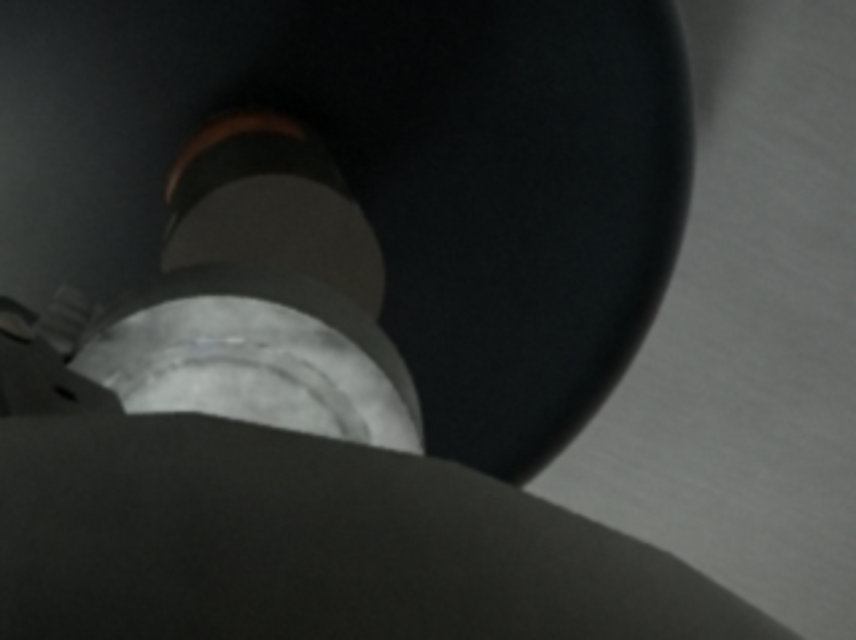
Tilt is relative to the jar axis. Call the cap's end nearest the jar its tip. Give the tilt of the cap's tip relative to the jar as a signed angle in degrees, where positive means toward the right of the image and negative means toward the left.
+6°
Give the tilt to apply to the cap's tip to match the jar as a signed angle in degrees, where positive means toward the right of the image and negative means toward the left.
-6°
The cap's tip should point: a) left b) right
a
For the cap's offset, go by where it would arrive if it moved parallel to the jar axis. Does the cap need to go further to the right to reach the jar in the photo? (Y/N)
Y
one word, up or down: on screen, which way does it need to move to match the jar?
down
